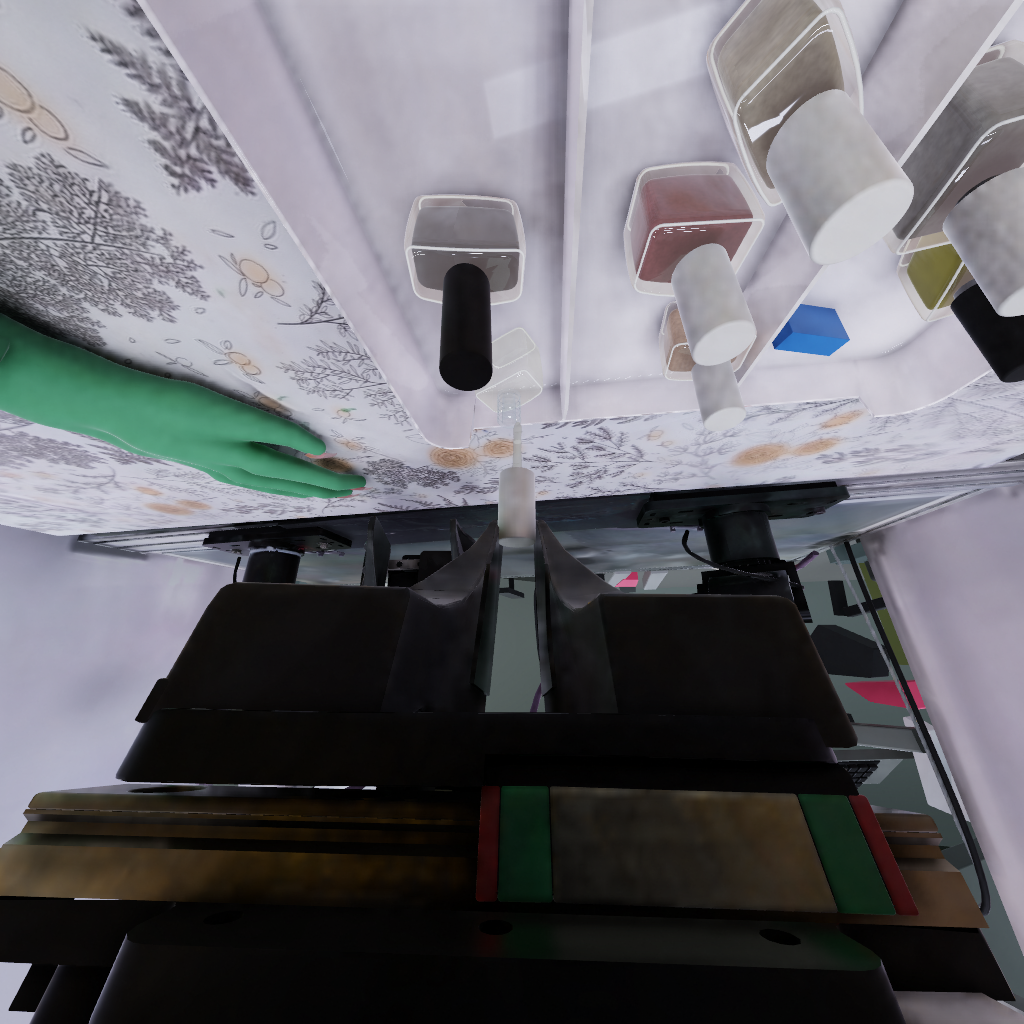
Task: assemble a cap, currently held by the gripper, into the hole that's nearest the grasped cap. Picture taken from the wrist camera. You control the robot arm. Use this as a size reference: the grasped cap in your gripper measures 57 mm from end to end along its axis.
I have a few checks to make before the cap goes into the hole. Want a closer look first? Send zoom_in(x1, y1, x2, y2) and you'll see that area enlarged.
zoom_in(460, 390, 560, 490)
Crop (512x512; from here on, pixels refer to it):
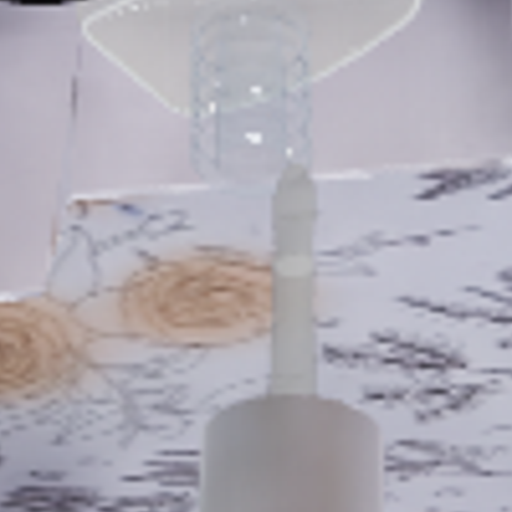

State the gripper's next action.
Move the cap 4 mm left and 3 mm away from the camera. Then slide it straight in.

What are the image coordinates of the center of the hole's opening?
[252, 165]

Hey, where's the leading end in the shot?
[294, 170]

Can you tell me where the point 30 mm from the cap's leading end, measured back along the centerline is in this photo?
[291, 469]

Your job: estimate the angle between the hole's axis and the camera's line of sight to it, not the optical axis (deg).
54.3°

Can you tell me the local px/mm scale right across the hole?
10.8

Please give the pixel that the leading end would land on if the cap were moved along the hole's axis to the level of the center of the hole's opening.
[293, 144]

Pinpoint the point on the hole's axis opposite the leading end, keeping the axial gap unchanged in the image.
[252, 191]

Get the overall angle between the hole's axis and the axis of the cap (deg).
1.7°
